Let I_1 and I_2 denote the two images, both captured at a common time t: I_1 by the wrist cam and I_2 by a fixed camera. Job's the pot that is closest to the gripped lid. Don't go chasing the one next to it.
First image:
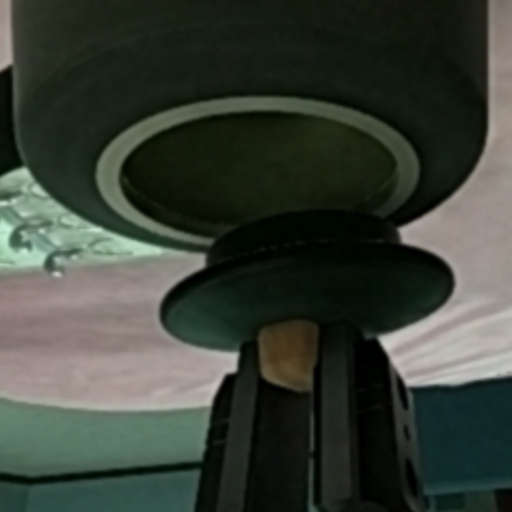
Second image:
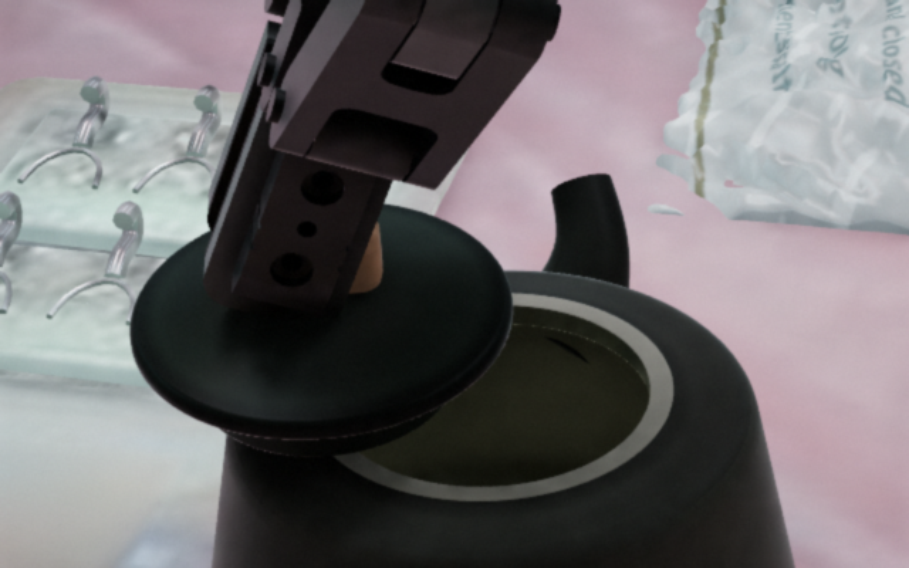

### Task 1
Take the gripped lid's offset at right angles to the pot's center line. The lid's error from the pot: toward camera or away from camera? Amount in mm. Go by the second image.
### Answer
Away from camera, 4 mm.

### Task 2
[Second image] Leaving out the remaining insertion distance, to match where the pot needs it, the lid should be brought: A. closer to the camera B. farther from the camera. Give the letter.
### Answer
A

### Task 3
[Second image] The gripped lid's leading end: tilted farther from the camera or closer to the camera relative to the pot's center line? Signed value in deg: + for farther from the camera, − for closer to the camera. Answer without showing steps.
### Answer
3.2

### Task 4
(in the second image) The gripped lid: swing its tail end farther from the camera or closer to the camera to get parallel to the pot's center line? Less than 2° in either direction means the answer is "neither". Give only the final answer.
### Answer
Farther

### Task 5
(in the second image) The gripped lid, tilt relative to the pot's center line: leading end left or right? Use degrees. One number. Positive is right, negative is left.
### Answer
0.8
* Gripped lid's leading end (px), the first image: (304, 252)
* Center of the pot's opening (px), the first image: (263, 188)
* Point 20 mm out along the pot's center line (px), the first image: (264, 293)
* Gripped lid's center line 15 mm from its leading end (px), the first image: (312, 320)
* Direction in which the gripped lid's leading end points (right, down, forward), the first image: [-0.13, -0.86, 0.50]
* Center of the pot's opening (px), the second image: (490, 391)
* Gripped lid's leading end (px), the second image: (327, 375)
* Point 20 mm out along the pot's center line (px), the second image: (484, 285)
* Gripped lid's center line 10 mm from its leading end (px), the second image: (322, 324)
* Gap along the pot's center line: 3 mm
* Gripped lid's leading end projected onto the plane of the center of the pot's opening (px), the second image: (329, 390)
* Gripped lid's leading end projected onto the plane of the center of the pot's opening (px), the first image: (303, 239)
